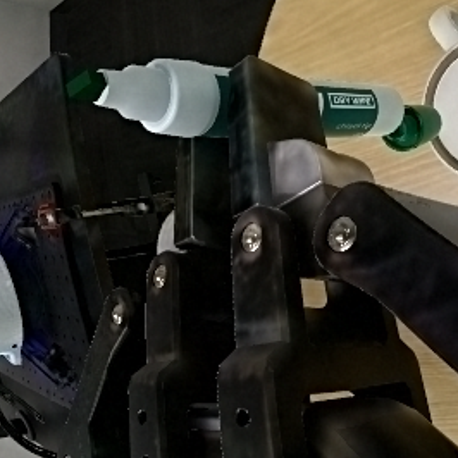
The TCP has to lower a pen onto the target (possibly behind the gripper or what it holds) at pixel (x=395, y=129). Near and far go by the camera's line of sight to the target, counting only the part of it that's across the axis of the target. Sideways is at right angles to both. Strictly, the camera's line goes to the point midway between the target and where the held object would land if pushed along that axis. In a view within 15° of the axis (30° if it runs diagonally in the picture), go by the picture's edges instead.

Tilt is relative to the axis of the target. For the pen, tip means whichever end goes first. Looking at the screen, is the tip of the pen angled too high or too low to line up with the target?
Too low
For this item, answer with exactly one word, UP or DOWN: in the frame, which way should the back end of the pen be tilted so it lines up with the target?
DOWN
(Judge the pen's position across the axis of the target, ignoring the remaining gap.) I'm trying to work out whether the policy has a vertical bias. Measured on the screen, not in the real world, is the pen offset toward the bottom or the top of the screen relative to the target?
Top
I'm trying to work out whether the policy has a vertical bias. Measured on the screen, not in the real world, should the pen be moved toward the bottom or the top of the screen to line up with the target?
Bottom
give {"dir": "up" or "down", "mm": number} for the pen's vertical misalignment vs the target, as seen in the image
{"dir": "up", "mm": 8}
